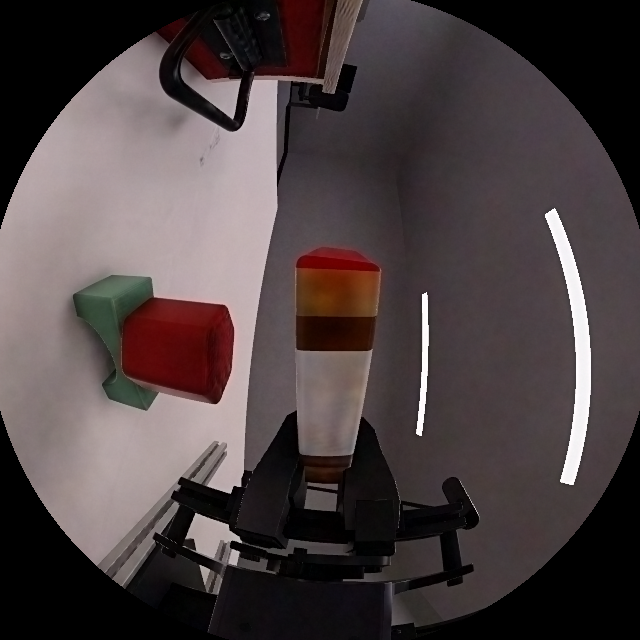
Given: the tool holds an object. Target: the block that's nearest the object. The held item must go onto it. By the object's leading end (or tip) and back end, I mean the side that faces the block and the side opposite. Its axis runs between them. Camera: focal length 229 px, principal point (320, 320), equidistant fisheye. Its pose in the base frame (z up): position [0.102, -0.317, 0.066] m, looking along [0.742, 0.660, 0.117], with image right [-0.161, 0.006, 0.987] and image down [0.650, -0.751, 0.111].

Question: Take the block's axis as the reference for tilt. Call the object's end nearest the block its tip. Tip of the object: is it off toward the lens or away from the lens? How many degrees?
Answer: Away from the lens, 11°

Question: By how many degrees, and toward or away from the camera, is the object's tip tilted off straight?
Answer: 11 degrees, away from the camera.

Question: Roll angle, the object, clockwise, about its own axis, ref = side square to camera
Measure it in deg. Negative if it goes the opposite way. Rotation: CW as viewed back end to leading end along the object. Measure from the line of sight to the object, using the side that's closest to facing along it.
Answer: -33

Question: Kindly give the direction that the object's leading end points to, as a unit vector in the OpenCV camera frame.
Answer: [-1.00, -0.06, 0.07]

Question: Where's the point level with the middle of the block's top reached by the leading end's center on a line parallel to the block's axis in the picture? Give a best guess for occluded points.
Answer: (209, 351)

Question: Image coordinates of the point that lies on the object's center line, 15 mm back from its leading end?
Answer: (351, 366)

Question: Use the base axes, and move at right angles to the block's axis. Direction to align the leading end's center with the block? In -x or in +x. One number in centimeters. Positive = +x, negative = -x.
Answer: +1.61

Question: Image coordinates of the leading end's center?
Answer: (307, 363)

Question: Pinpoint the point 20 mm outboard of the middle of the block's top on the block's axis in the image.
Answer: (268, 361)

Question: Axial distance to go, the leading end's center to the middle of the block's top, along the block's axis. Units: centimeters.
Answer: 3.49 cm

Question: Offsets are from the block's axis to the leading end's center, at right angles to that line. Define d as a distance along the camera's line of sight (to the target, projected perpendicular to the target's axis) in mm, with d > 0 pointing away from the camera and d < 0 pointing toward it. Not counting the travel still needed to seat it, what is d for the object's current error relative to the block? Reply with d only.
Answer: -18.3

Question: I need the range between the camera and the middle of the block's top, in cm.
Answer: 10.1 cm

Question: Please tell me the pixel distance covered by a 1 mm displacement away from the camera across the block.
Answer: 0.6

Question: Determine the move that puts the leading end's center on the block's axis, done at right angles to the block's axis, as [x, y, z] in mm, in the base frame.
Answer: [16.1, 8.8, 0.0]

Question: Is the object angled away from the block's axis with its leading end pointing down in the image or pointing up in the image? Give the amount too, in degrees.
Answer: down, 1°

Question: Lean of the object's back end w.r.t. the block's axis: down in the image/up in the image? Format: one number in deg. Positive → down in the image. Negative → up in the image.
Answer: -1

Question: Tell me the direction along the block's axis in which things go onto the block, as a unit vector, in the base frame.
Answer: [0.00, 0.00, -1.00]

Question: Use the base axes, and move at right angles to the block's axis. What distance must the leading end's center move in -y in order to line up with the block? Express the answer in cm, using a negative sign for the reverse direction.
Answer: -0.88

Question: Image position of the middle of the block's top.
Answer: (223, 355)

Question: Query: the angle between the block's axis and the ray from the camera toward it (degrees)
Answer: 74°

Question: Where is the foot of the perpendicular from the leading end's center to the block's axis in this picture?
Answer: (303, 364)

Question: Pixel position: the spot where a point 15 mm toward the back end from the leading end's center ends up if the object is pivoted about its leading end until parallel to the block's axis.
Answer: (349, 367)

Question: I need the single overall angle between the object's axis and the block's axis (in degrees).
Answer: 11°
